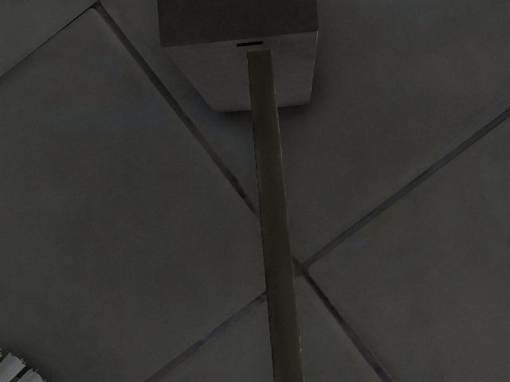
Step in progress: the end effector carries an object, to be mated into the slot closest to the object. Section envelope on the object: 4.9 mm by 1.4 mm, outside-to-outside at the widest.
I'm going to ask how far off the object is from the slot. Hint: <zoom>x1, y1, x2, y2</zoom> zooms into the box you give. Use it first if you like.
<zoom>190, 30, 410, 250</zoom>
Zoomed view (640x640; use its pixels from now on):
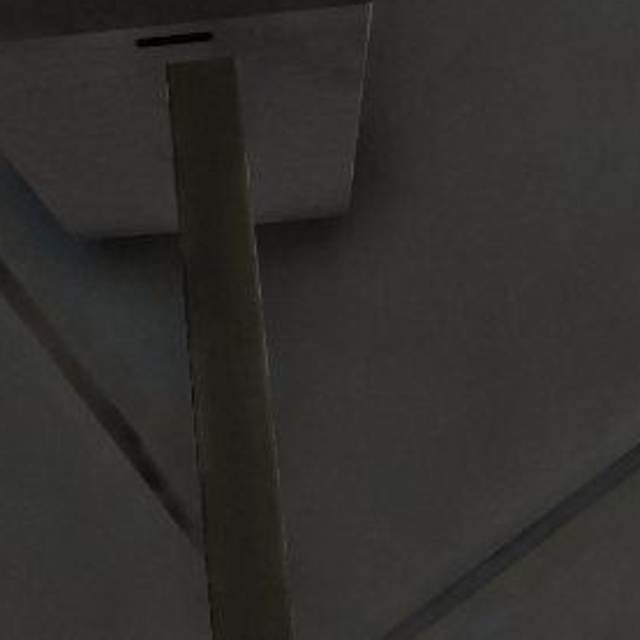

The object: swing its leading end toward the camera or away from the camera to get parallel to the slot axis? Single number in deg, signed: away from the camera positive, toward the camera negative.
-14

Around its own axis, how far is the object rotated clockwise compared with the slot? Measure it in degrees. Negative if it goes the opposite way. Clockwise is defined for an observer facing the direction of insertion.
0

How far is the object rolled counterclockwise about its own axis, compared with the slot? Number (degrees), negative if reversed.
0

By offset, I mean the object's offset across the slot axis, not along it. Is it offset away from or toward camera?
Toward

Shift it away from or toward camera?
Away
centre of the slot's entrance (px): (174, 39)
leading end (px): (201, 65)
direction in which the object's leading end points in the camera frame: [-0.08, -0.95, 0.29]
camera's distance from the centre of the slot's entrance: 11.0 cm
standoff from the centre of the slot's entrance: 3.3 mm
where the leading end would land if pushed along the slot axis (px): (197, 16)
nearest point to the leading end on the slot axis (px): (177, 86)
